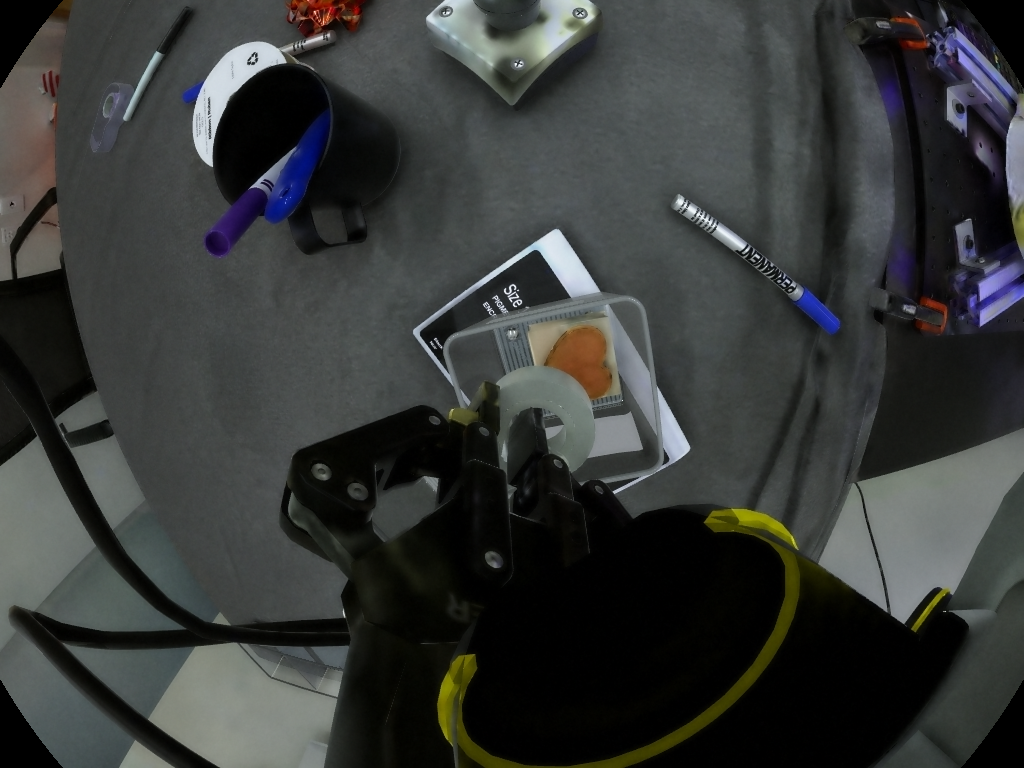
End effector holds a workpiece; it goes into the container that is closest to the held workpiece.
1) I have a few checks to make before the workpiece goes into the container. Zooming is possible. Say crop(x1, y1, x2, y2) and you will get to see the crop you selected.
crop(330, 90, 820, 580)
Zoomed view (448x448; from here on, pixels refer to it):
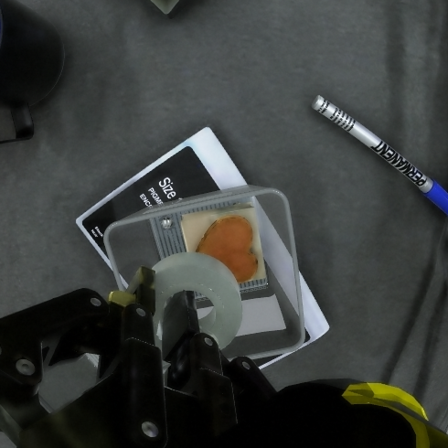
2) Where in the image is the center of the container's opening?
(210, 292)
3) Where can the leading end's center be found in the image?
(190, 298)
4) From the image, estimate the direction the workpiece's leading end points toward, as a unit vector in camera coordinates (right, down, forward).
[0.10, -0.37, 0.92]
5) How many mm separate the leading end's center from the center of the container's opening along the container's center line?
3 mm
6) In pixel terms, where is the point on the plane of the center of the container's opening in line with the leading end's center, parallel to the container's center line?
(190, 296)
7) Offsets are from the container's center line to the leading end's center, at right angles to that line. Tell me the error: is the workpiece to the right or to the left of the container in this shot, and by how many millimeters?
To the left, 11 millimeters
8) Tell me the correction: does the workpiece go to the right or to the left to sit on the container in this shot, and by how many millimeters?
To the right, 11 millimeters
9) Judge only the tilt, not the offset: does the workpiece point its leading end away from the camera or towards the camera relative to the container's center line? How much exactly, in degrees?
1° away
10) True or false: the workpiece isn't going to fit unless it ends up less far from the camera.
True
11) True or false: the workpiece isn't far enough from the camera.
False
